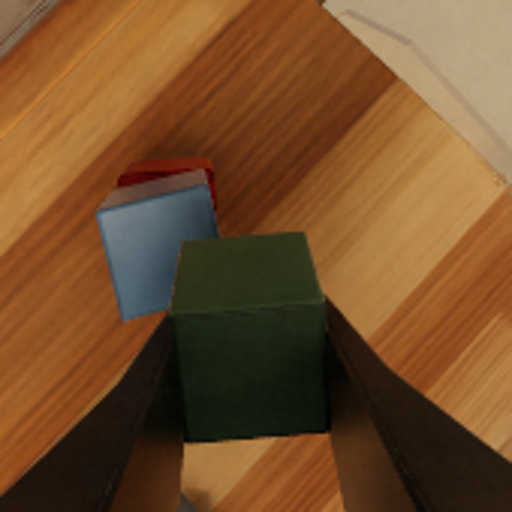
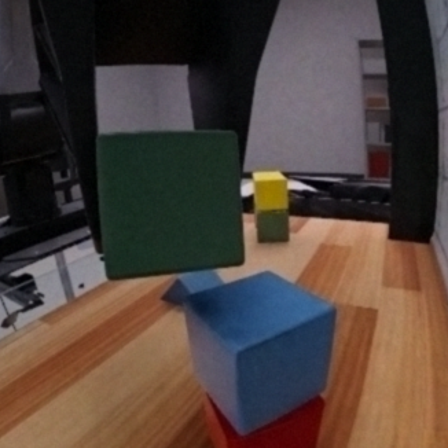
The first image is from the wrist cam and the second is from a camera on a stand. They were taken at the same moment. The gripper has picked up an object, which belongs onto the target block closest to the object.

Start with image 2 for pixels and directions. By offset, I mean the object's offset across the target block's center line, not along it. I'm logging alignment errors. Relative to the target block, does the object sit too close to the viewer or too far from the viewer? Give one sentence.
It sits too far from the viewer.
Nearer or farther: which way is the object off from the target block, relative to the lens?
Farther
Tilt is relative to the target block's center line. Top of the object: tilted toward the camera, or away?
Away
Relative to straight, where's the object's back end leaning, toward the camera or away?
It's leaning away from the camera.
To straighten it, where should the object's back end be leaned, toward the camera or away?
It should be leaned toward the camera.
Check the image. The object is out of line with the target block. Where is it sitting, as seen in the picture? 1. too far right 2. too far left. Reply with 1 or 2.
2
